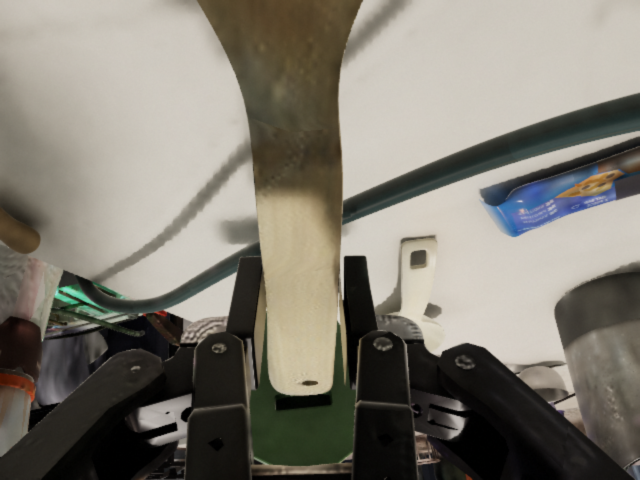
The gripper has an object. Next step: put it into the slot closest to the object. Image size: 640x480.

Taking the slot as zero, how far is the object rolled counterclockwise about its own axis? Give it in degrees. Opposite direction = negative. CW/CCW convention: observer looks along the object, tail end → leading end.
-5
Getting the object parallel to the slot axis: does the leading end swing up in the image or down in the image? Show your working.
Leading end at [302, 389]
50 mm back along its center line: [300, 349]
If it were straight, that would be at [303, 363]
The difference has a component of 14.7 px up in the image
At about 2.51 px/mm, that's 14.7 / 2.51 = 5.9 mm
Its tail end leans asin(5.9 / 50) = 7° that way, so its leading end points down in the image
Answer: Up
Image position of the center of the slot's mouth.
[303, 398]
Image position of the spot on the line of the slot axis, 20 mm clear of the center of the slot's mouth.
[303, 390]
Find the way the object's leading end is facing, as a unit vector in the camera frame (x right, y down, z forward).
[-0.01, 0.56, 0.83]
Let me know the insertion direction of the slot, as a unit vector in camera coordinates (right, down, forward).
[-0.03, 0.46, 0.89]
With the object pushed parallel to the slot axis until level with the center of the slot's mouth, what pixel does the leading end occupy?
[302, 399]
